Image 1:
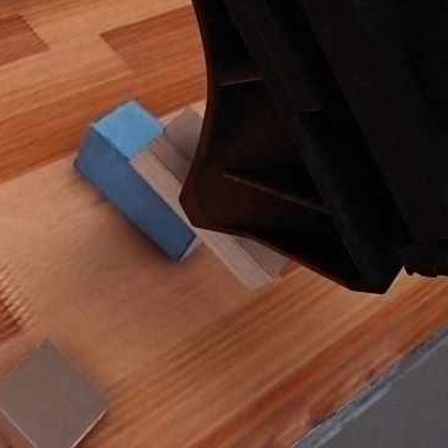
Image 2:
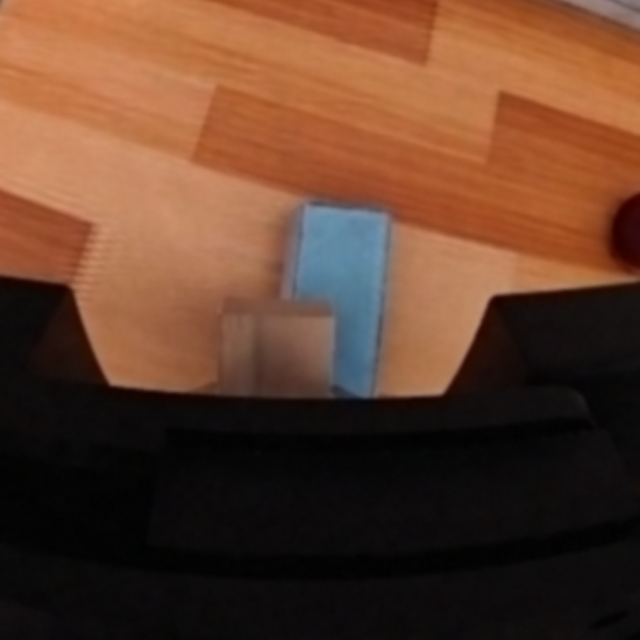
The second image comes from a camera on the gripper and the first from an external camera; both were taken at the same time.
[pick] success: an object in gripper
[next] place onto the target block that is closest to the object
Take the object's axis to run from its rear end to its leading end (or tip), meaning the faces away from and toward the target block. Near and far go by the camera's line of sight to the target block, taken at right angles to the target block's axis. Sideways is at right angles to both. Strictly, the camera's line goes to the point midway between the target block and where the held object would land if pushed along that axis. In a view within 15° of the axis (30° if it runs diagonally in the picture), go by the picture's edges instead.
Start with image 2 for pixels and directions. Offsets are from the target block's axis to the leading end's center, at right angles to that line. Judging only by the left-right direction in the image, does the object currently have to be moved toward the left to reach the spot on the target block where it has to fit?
No

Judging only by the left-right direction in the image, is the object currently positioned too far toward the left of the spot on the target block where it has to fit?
Yes

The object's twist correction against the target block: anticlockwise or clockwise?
The twist correction is clockwise.

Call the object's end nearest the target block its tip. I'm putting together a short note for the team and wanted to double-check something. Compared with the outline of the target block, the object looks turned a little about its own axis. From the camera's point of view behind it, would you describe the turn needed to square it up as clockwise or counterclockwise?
Clockwise

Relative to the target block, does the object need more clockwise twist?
Yes.

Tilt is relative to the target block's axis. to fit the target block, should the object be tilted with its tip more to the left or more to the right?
left

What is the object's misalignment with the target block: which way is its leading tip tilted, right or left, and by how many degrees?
Right, 8 degrees

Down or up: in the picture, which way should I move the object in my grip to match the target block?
up

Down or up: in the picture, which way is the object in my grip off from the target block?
down

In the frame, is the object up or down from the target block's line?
It's down from the line in the frame.

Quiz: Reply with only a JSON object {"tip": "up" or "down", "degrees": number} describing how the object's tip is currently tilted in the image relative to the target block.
{"tip": "up", "degrees": 15}

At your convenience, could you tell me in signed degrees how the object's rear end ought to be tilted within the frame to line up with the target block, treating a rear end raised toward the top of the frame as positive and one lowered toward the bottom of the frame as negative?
+15°

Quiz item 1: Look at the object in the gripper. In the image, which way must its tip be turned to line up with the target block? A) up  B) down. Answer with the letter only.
B
